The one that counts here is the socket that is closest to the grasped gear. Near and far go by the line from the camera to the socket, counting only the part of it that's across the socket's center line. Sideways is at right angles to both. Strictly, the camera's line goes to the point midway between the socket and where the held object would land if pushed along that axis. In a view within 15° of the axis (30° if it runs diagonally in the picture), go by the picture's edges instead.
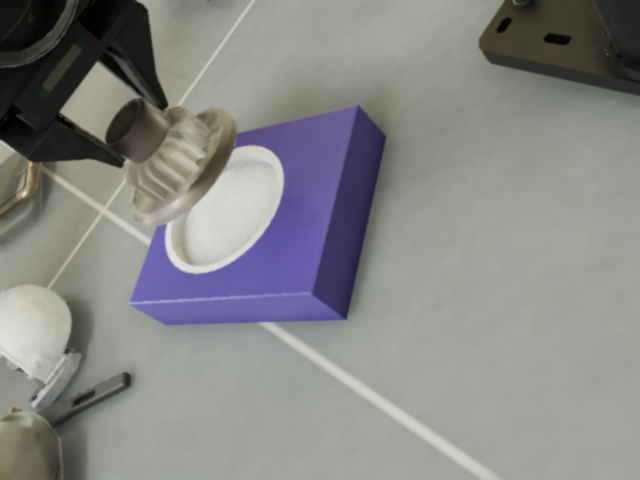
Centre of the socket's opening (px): x=221, y=207
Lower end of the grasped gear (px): x=186, y=169
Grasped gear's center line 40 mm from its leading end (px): x=131, y=126
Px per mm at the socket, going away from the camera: 1.0
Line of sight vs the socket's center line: 54°
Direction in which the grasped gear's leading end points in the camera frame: [0.63, 0.52, 0.58]
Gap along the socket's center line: 40.1 mm
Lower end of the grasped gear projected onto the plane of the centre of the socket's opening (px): x=232, y=205
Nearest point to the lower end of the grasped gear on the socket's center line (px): x=176, y=172
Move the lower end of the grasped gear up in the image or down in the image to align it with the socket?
Down
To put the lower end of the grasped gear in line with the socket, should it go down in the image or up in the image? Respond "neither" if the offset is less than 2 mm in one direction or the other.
Down
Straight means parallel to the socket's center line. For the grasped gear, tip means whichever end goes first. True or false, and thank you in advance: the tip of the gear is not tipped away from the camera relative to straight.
True
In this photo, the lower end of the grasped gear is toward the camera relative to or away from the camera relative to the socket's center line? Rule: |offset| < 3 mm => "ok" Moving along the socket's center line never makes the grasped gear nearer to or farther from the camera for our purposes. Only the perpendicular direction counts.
Toward
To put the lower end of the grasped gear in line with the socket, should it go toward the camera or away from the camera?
Away
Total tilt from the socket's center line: 8°
